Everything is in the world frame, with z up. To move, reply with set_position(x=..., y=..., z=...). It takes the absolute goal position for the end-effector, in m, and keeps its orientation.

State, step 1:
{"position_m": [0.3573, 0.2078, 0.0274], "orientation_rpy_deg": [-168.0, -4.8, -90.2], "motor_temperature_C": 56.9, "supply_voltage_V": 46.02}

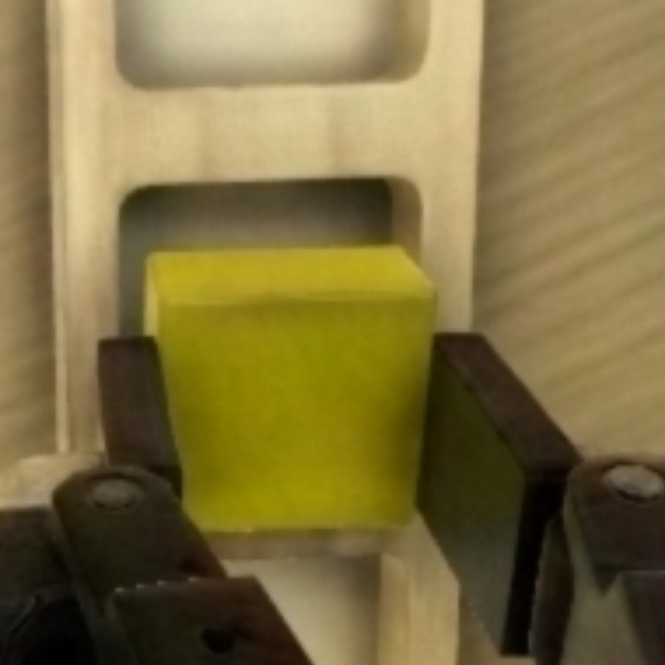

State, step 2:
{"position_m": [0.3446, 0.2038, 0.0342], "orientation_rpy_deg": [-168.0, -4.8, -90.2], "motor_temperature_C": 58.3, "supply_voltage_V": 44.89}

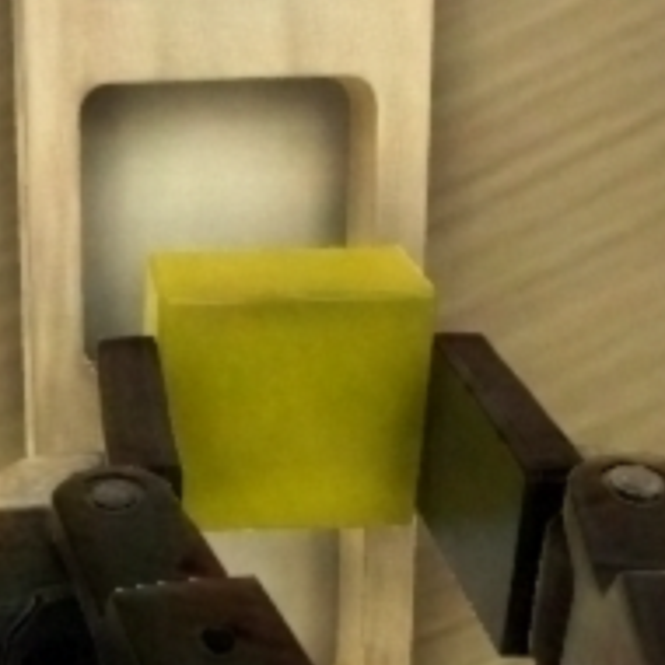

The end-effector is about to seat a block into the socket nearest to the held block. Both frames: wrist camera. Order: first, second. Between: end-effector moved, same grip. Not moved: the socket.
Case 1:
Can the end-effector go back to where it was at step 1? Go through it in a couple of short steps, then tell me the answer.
Now at [0.3446, 0.2038, 0.0342]
Move by [0.0127, 0.0040, -0.0068]
x: 0.3446 + 0.0127 = 0.3573
y: 0.2038 + 0.0040 = 0.2078
z: 0.0342 - 0.0068 = 0.0274
Answer: set_position(x=0.3573, y=0.2078, z=0.0274)
